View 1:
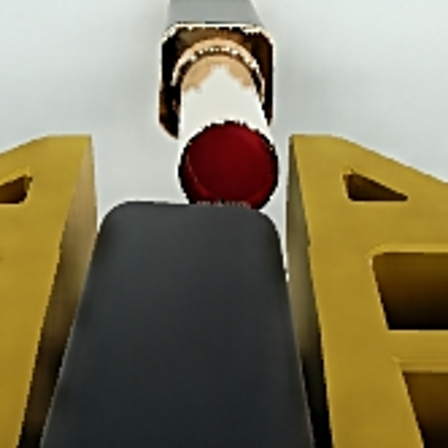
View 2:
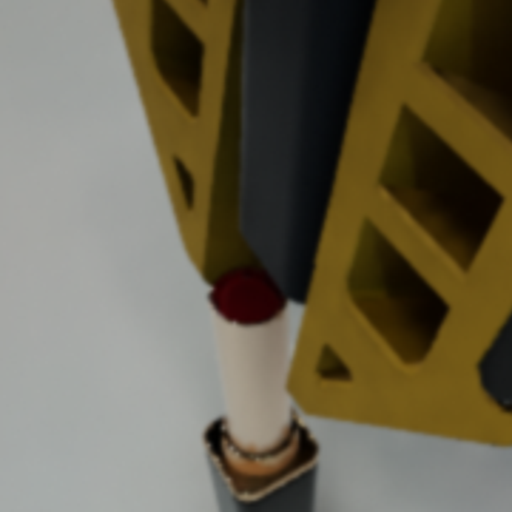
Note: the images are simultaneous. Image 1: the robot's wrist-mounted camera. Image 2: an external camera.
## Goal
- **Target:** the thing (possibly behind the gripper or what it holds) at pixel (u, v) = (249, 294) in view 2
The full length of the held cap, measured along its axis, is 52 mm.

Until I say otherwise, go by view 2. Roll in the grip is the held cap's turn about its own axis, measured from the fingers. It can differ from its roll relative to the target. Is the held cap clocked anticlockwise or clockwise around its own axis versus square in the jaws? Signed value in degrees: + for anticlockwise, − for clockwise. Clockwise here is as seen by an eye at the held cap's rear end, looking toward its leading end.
-3

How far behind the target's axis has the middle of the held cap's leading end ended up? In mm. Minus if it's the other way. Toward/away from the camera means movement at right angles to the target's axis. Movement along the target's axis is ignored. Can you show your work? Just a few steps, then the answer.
View 2: leading end at (323, 242), target at (249, 294)
View 1: leading end at (186, 295), target at (228, 170)
Let g be the gap along the axis, d the offset away from view 2's camera, and s the offset to the right in view 2
s ≈ 8.3 mm
In view 2 it looks 5.1 mm out along the axis: 0.62 g + 0.79 d - 0.06 s = 5.1
In view 1 it looks -4.8 mm across the axis (right is positive): 0.78 d - 0.63 s = -4.8
Solving: g = 8.3 mm, d = 0.6 mm
Final answer: 0.6
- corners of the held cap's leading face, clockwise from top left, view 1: (99, 198), (282, 208), (272, 392), (89, 382)
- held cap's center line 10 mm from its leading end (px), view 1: (182, 365)
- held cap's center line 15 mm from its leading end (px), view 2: (339, 136)
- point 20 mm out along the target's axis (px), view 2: (238, 165)
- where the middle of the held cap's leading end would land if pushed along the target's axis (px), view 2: (320, 290)
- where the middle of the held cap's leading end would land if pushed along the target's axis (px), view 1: (186, 255)

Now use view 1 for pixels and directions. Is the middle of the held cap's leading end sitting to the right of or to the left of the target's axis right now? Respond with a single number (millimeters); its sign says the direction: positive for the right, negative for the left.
-4.2

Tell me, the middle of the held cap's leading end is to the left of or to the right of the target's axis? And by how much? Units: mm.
4.2 mm left

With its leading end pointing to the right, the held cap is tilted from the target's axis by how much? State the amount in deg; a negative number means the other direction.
1

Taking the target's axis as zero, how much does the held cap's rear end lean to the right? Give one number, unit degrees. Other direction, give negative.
-1
